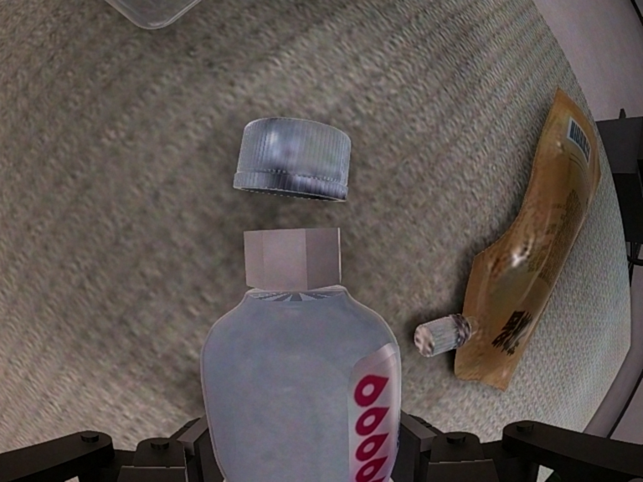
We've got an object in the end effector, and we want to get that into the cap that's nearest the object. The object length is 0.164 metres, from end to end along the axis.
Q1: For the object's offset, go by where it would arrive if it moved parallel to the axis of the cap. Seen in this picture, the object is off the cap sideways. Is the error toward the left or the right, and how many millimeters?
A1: Toward the right, 2.1 mm
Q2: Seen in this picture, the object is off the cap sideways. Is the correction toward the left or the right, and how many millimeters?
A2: Toward the left, 2.1 mm
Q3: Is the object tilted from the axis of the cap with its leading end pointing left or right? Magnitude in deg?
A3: Left, 9 degrees
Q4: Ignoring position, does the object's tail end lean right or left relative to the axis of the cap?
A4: Right
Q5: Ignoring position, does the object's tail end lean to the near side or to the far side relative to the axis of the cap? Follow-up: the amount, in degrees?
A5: Near side, 5 degrees
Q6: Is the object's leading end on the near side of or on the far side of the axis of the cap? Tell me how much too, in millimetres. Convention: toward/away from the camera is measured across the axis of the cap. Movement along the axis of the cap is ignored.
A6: Unclear from this view: somewhere between 24.0 mm to the near side and 4.0 mm to the far side. I'd look again from closer, or from another side.
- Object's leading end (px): (293, 229)
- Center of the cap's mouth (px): (289, 193)
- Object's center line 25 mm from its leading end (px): (296, 323)
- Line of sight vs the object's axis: 90 degrees
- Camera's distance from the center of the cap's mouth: 8.3 cm
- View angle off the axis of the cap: 88 degrees
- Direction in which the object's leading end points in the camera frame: [-0.03, -1.00, -0.04]
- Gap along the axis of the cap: 9.1 mm
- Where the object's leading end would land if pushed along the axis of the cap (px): (297, 194)
